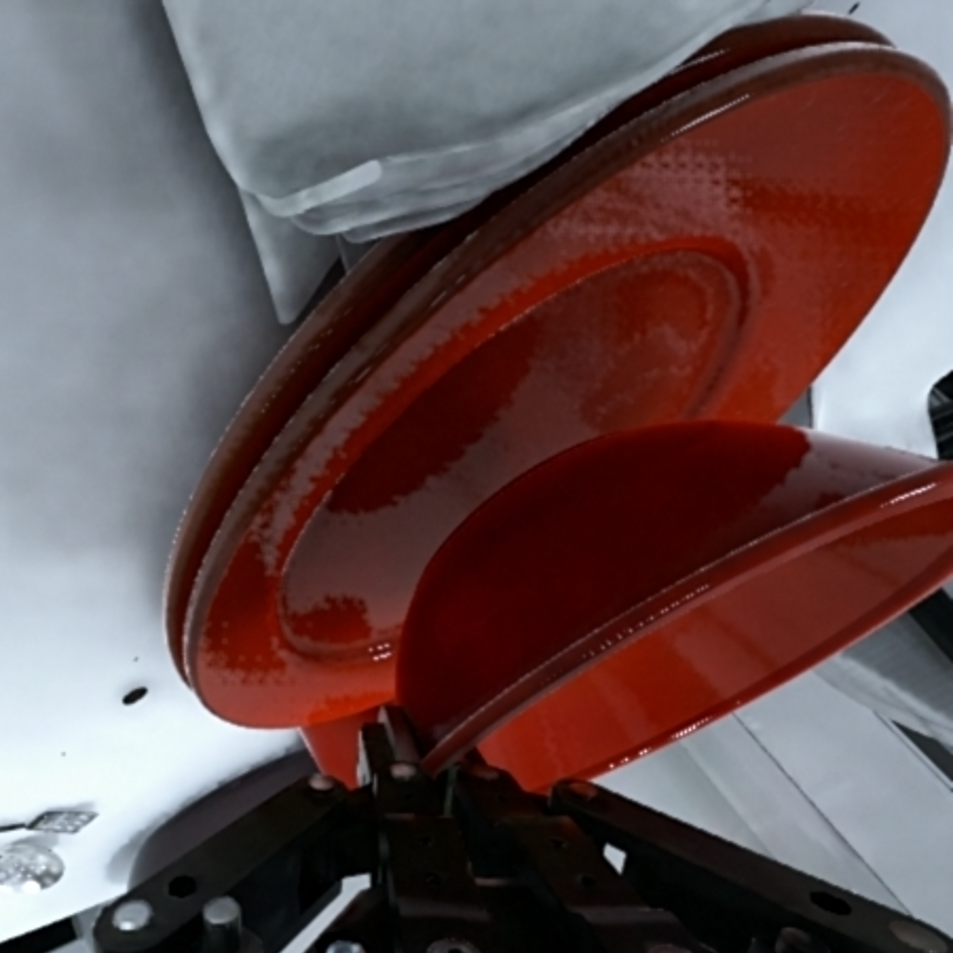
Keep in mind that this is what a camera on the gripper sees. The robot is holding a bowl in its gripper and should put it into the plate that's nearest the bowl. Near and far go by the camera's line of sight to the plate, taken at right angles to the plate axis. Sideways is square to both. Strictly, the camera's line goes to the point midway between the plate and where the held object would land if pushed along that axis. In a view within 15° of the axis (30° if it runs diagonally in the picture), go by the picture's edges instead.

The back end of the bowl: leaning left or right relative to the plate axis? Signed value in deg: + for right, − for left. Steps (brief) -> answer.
Leading end at [540, 555]
50 mm back along its center line: [634, 675]
If it were straight, that would be at [640, 676]
The difference has a component of 4.5 px left
At about 3.75 px/mm, that's 4.5 / 3.75 = 1.2 mm
Its back end leans asin(1.2 / 50) = 1° that way, so its leading end points right
Final answer: -1
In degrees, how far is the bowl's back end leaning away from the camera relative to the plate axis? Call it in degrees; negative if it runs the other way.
-9
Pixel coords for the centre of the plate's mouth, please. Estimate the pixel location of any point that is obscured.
[516, 543]
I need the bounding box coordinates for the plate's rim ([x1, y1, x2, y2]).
[217, 109, 921, 719]
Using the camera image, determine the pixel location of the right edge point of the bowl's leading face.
[686, 451]
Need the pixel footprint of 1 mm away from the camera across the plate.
0.9
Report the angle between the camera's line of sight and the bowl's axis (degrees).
64
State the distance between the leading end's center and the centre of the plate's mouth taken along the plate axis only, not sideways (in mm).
14.8
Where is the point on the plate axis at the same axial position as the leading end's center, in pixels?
[541, 573]
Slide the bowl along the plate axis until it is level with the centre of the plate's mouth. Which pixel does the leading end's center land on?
[514, 523]
